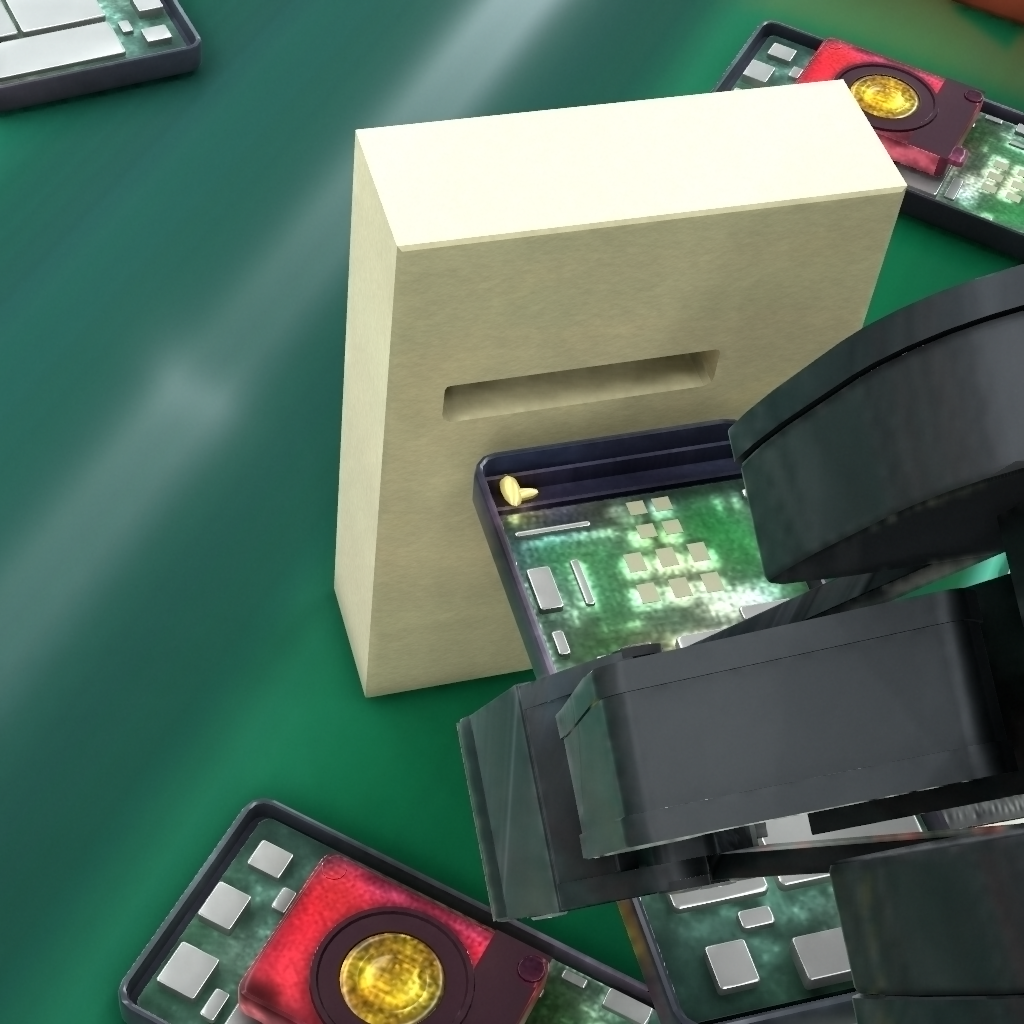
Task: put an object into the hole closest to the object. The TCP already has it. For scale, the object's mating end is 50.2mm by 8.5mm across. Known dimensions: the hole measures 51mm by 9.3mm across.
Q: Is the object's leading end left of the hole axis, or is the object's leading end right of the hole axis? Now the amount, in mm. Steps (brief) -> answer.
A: Leading end at (606, 450), hole at (582, 385)
Gap along the axis ≈ 15.3 mm
Pushed straight in, it lands at (580, 388)
Its miss has a component of 2.5 px left
Scale that way ≈ 5.66 px/mm
Offset = 2.5 / 5.66 = 0.4 mm
Answer: Left, 0.4 mm

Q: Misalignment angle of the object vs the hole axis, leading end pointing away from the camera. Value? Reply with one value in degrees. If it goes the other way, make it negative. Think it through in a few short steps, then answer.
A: Leading end at (606, 450)
50 mm back along its center line: (703, 672)
If it were straight, that would be at (702, 682)
The difference has a component of 8.2 px towards the camera
At about 3.29 px/mm, that's 8.2 / 3.29 = 2.5 mm
Its back end leans asin(2.5 / 50) = 3° that way, so its leading end points away from the camera
Answer: 3

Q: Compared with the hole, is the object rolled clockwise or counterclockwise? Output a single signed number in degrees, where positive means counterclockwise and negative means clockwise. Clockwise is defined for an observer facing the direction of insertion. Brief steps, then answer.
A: Across its leading end, its midline runs from (474, 470) to (734, 431)
Matched to the hole, that would run from (474, 470) to (734, 432)
So it's rolled about 0°
Answer: 0

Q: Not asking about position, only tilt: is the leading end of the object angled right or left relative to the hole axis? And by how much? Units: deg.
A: Left, 1°

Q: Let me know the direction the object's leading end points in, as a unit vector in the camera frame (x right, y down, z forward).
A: [-0.27, -0.71, 0.65]

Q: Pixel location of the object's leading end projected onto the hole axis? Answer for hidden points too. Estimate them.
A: (608, 448)
